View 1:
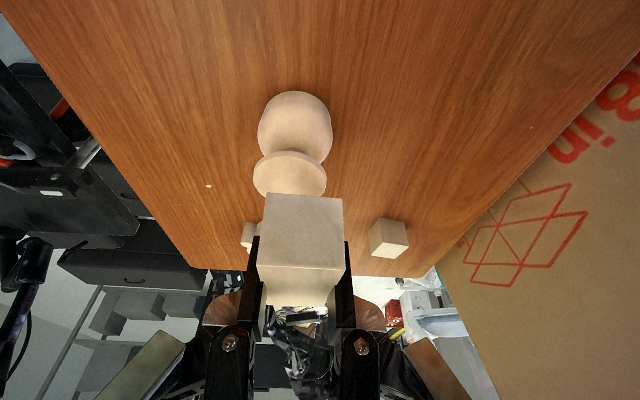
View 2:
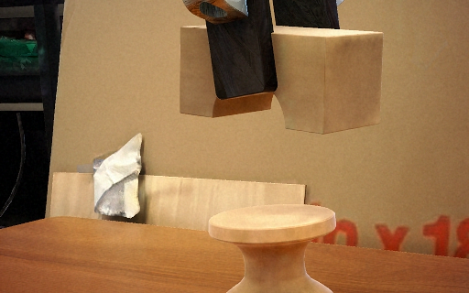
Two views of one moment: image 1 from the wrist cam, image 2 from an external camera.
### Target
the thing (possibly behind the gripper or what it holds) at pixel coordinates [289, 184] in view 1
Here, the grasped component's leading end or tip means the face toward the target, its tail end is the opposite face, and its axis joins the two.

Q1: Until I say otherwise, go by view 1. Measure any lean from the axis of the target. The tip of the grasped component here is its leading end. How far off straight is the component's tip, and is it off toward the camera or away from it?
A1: 5°, toward the camera
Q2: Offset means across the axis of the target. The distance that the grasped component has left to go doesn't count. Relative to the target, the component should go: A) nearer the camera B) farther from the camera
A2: B
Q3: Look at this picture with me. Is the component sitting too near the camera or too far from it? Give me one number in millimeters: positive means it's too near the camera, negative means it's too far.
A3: +2.1 mm
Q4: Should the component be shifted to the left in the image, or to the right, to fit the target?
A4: It should be shifted to the left.
